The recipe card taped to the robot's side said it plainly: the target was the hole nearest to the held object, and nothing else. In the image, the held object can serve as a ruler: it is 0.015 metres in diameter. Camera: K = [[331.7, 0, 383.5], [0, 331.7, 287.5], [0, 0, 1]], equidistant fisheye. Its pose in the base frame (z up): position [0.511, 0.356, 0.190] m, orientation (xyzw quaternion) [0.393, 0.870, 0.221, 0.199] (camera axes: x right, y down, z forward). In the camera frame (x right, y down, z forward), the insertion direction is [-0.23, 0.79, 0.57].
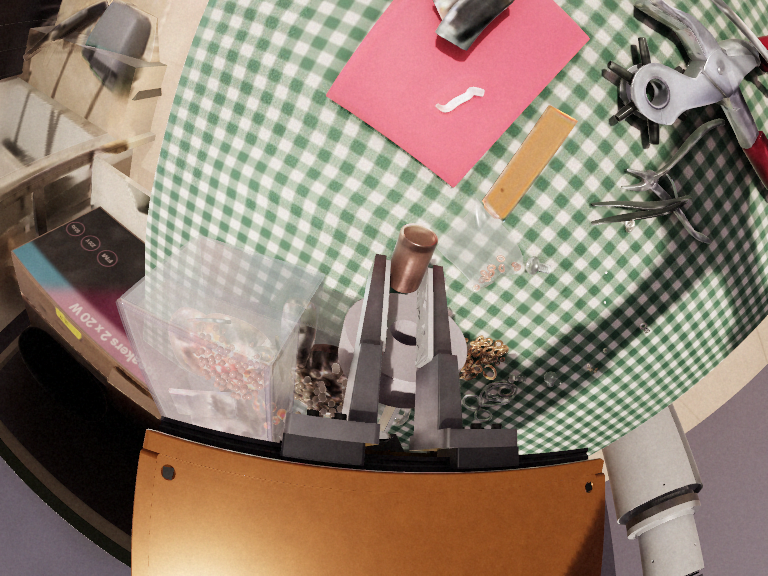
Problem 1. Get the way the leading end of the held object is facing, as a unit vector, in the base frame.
[0.91, 0.39, -0.16]
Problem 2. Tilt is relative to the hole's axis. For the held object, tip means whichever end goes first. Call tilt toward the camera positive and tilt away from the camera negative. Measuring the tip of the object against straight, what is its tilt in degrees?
-9°
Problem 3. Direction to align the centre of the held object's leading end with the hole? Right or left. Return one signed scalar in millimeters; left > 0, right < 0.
-10.4
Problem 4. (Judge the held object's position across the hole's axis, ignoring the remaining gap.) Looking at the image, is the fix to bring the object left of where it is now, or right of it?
The fix is to bring it right.
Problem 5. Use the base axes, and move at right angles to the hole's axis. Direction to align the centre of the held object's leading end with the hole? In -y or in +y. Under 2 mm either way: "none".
+y
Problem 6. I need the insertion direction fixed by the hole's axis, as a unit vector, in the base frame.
[0.91, 0.42, 0.00]
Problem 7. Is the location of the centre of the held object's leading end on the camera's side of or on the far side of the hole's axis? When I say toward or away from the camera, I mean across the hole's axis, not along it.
camera's side
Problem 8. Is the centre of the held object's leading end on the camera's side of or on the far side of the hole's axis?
camera's side
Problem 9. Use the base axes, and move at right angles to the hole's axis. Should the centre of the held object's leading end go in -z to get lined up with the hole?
yes
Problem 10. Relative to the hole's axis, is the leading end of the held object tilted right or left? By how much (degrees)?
left, 2°
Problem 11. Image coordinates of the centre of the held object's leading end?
(402, 281)
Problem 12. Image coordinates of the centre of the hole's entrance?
(408, 332)
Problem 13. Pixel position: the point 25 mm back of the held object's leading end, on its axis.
(419, 235)
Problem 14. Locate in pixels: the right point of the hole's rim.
(425, 338)
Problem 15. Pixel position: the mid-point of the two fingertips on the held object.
(404, 272)
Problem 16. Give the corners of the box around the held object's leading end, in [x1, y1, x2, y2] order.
[385, 269, 419, 294]
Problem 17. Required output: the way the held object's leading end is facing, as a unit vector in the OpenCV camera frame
[-0.22, 0.69, 0.69]
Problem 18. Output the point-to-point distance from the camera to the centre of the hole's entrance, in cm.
16.4 cm
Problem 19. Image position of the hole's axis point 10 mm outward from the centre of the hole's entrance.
(413, 317)
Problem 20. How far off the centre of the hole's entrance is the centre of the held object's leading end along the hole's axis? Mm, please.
29.8 mm
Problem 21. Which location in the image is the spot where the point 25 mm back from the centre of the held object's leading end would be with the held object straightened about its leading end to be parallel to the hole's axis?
(419, 230)
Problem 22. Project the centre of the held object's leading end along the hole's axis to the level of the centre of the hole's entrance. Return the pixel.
(385, 331)
